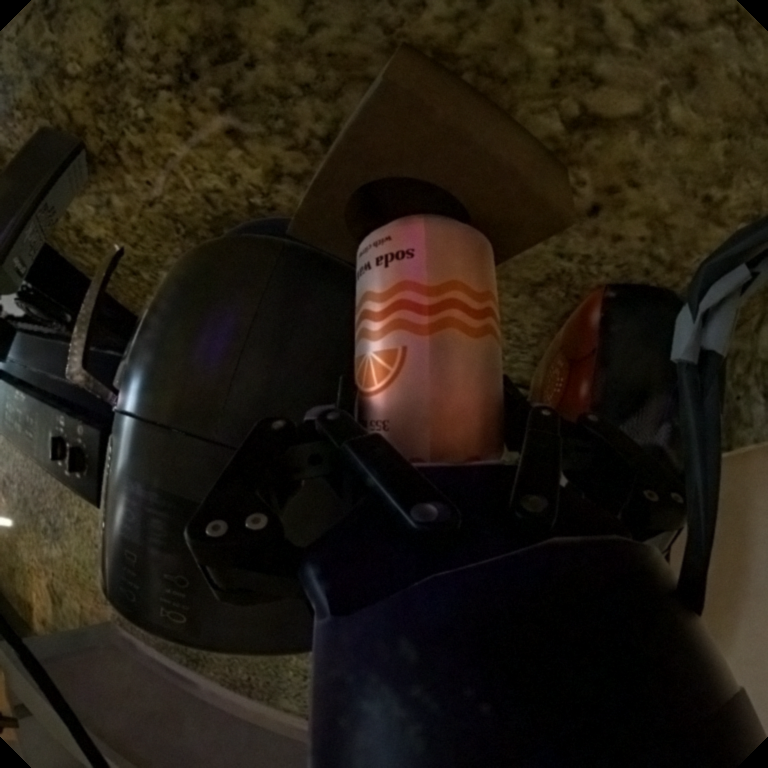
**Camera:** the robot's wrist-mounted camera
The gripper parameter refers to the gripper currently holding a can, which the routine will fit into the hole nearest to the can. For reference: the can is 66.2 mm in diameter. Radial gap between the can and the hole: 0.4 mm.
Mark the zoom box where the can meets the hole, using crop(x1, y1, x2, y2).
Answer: crop(280, 100, 670, 490)
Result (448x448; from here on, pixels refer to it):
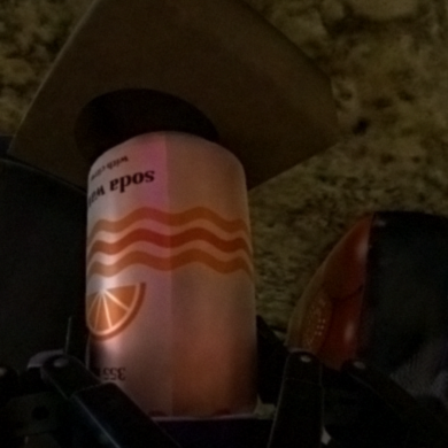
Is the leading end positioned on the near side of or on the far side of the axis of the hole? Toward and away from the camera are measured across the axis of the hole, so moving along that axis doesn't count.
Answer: Near side
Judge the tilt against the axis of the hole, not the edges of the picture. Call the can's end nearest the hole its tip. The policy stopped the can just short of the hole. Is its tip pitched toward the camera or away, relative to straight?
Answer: Its tip is pitched toward the camera.
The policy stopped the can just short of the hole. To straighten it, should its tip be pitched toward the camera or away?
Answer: Its tip should be pitched away from the camera.
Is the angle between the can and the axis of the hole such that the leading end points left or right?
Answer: Left
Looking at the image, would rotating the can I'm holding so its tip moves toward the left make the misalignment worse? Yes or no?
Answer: Yes
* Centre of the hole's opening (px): (146, 145)
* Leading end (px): (165, 158)
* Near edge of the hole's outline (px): (157, 90)
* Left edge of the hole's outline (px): (73, 132)
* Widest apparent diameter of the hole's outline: 150 px
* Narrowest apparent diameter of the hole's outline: 99 px
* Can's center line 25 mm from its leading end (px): (167, 211)
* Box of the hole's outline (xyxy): [73, 88, 222, 190]
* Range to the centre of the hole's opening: 19.0 cm
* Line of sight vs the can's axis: 61°
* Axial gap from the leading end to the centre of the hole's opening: 7.0 mm
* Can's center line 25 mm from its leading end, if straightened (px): (156, 204)
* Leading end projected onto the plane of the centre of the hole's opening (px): (168, 147)
